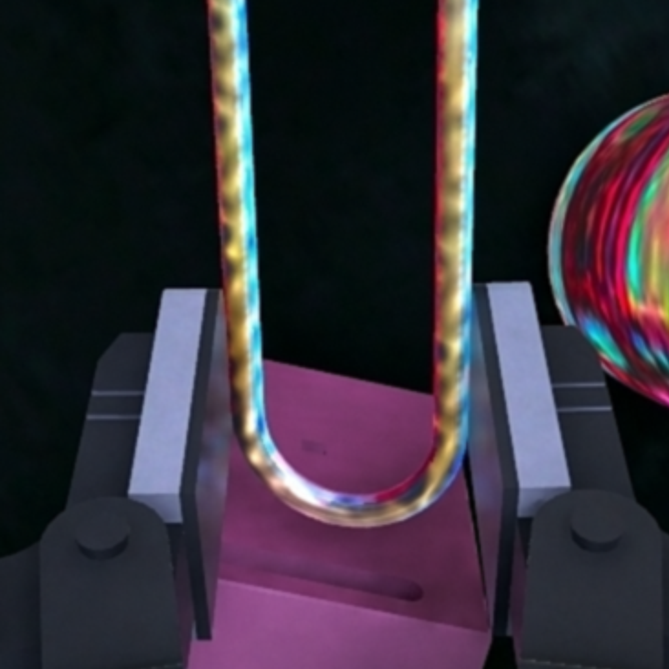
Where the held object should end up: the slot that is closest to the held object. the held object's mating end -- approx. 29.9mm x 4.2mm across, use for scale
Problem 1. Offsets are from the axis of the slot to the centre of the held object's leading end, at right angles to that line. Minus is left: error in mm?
4.0 mm
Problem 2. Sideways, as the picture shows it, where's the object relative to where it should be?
Too far right
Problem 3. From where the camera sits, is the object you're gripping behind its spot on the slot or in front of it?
In front
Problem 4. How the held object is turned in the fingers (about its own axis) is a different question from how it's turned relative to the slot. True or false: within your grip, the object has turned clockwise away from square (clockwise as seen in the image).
True
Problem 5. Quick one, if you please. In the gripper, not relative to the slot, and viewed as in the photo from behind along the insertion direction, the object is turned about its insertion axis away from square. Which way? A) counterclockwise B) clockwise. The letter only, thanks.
B
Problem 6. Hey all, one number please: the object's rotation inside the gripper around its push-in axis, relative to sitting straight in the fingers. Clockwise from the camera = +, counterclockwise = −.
14°
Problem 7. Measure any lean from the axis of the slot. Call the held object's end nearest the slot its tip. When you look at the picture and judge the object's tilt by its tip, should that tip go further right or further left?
The tip should go further left.
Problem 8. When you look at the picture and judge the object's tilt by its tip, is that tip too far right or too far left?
The tip is too far right.
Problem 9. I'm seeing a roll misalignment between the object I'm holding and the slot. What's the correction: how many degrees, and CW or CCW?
13° CCW
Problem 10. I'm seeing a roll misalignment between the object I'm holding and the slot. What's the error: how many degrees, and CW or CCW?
13° CW
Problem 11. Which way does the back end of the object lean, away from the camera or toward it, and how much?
Toward the camera, 3 degrees.
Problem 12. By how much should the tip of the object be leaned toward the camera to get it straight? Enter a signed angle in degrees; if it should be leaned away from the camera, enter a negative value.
3°
